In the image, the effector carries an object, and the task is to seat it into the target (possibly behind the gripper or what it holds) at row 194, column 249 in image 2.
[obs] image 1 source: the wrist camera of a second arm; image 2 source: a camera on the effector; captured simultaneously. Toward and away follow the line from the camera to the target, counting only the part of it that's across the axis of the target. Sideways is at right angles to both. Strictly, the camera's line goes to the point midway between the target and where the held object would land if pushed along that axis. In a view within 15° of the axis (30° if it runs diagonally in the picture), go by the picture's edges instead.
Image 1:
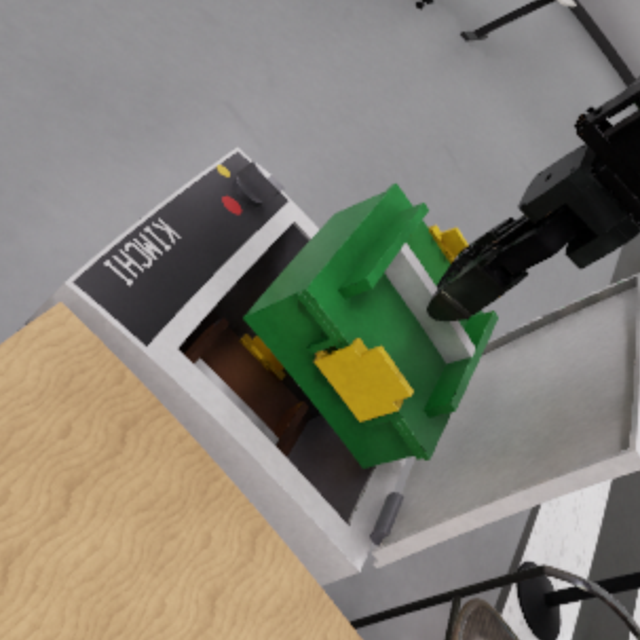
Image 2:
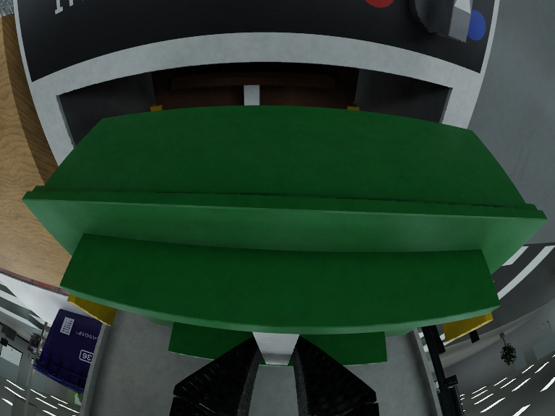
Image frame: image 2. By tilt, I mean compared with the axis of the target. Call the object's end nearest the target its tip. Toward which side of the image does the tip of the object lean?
Right

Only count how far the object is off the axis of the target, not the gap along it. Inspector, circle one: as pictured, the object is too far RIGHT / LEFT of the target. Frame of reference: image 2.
Right

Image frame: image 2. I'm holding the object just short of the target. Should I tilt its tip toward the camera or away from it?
Away from the camera.

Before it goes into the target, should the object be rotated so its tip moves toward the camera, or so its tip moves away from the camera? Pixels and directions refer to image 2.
It should be rotated so its tip moves away from the camera.
